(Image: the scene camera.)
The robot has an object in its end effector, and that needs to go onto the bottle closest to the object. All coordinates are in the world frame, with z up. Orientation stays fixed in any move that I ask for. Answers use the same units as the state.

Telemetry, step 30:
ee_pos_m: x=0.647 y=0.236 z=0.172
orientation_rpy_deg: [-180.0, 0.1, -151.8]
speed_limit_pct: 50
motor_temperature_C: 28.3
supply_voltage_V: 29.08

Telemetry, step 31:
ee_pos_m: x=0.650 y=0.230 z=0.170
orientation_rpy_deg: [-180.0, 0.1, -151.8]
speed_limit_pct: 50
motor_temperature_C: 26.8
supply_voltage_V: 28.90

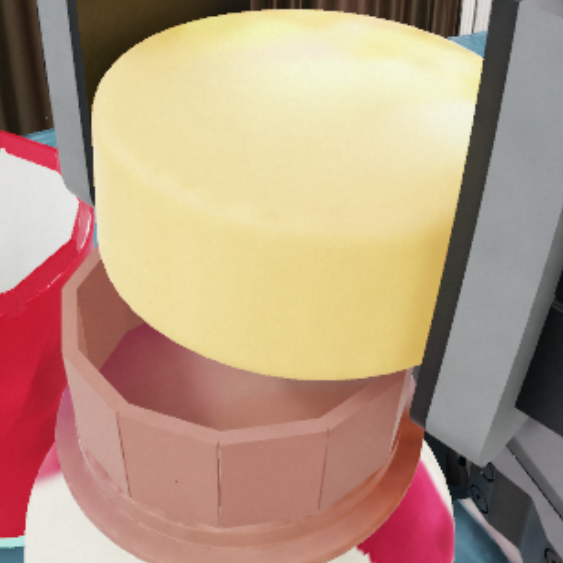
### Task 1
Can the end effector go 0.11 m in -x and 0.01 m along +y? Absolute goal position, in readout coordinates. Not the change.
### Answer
x=0.540 y=0.240 z=0.170
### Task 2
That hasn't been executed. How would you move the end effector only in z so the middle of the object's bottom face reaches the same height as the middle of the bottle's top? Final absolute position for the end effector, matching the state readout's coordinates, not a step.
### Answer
x=0.650 y=0.230 z=0.168
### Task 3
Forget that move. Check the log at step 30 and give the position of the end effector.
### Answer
x=0.647 y=0.236 z=0.172
